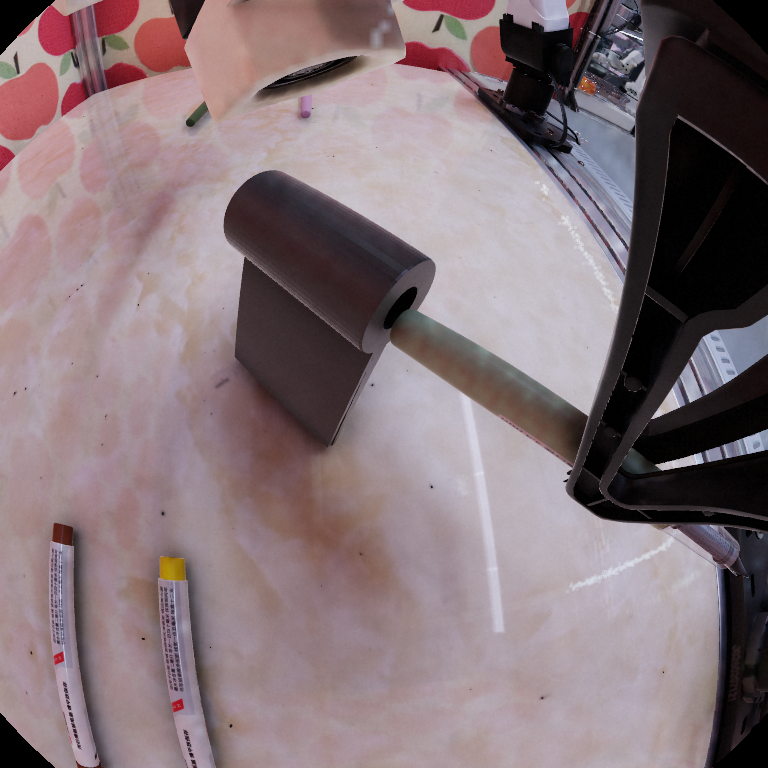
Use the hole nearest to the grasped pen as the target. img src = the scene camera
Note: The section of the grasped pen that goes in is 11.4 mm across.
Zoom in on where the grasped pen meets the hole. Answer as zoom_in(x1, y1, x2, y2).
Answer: zoom_in(340, 230, 590, 480)
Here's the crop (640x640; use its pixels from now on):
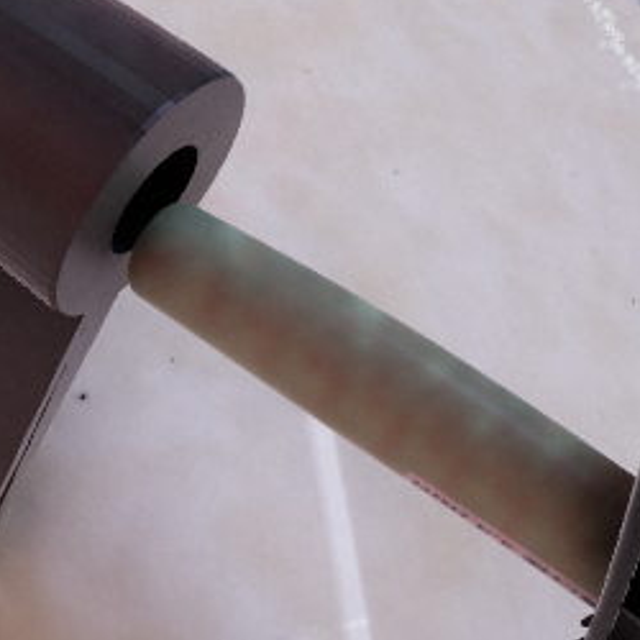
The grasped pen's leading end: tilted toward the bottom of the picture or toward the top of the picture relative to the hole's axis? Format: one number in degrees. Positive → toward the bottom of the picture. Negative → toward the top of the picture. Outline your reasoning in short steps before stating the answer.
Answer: Leading end at (150, 241)
30 mm back along its center line: (433, 419)
If it were straight, that would be at (410, 449)
The difference has a component of 37.1 px toward the top of the picture
At about 11.51 px/mm, that's 37.1 / 11.51 = 3.2 mm
Its back end leans asin(3.2 / 30) = 6° that way, so its leading end points toward the bottom of the picture
So: 6
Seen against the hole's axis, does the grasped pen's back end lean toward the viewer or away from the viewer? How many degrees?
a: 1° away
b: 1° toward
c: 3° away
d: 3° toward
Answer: d
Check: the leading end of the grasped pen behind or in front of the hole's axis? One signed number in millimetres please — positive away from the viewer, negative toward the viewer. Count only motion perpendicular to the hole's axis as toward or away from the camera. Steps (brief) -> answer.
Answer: Leading end at (150, 241), hole at (155, 200)
Gap along the axis ≈ 1.7 mm
Pushed straight in, it lands at (136, 230)
Its miss has a component of 3.0 px away from the viewer
Scale that way ≈ 3.17 px/mm
Offset = 3.0 / 3.17 = 0.9 mm
So: 0.9
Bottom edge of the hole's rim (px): (115, 254)
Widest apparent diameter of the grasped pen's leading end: 105 px
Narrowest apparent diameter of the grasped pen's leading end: 34 px
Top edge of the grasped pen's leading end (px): (178, 196)
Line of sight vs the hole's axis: 73°
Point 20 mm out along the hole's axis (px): (331, 336)
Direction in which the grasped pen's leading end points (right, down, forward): [-0.80, -0.54, 0.27]
